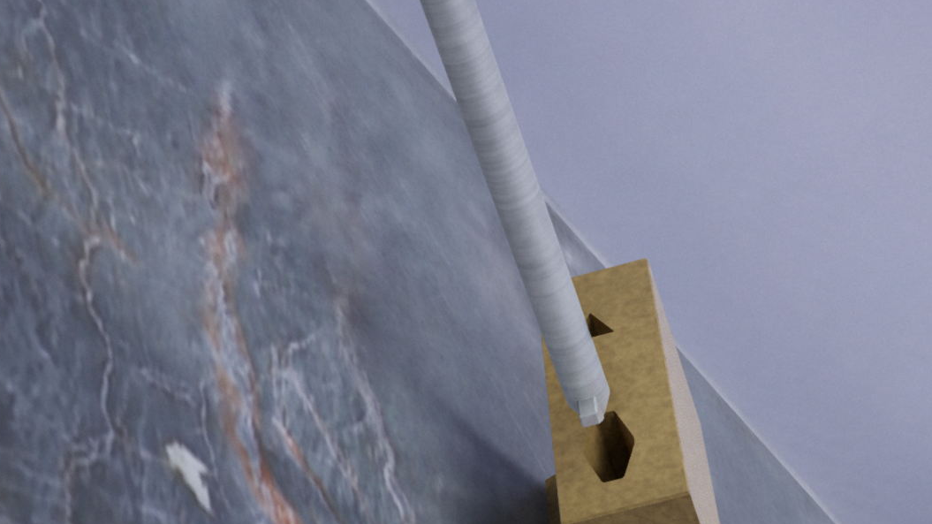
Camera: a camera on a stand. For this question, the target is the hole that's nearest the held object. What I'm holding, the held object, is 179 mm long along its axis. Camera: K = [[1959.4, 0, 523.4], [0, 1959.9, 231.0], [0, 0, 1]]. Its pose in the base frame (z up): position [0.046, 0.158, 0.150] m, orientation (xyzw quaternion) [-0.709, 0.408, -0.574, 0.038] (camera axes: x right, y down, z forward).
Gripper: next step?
It's lined up and straight, so guide it straight in.

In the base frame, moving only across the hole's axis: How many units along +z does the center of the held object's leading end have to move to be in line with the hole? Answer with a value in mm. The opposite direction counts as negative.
0

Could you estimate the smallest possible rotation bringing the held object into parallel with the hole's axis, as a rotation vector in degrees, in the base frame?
[0, 0, 1]

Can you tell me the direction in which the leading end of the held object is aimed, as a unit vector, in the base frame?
[0.09, -0.92, -0.38]

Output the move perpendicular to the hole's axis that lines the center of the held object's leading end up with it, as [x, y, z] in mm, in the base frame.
[-0.1, -0.2, 0.3]
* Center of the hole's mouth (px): (608, 446)
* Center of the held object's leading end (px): (594, 414)
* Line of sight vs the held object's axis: 49°
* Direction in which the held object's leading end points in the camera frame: [0.27, 0.76, 0.58]
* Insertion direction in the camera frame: [0.28, 0.76, 0.59]
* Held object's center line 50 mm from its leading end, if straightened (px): (505, 168)
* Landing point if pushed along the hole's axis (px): (606, 445)
